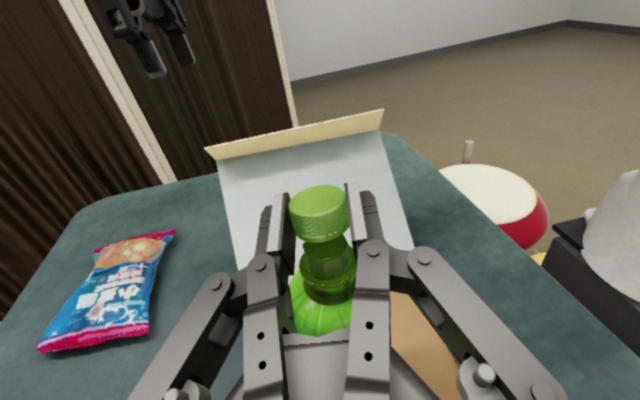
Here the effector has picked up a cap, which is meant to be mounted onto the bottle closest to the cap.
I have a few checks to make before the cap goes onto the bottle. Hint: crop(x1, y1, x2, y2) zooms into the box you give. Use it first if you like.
crop(260, 190, 360, 290)
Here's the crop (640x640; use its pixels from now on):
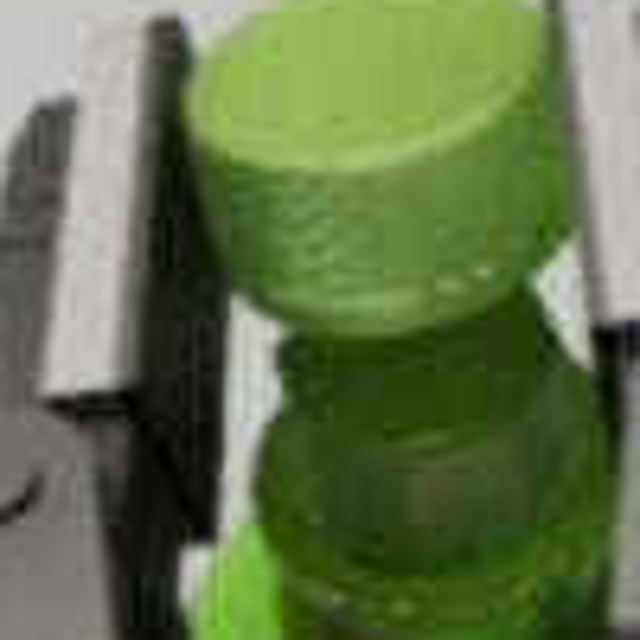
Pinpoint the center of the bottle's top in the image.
[416, 349]
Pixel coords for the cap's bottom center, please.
[399, 217]
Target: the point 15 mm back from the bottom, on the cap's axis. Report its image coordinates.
[362, 64]
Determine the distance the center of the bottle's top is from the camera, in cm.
16.3 cm
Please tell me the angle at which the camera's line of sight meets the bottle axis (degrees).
44°
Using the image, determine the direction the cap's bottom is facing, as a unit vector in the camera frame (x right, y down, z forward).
[0.20, 0.84, 0.51]
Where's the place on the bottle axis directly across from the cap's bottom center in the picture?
[398, 255]
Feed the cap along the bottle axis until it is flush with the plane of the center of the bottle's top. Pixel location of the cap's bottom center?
[417, 310]
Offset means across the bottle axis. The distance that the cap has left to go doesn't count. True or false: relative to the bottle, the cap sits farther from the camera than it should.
True
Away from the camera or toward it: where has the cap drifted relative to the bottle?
Away from it
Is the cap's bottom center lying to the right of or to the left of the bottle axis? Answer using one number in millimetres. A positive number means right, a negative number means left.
1
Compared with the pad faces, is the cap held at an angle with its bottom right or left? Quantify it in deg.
0°
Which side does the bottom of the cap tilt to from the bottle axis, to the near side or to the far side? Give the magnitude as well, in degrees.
Near side, 7°
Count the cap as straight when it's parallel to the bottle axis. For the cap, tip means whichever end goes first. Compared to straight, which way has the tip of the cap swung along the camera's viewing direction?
Toward the camera
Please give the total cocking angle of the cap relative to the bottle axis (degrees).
7°
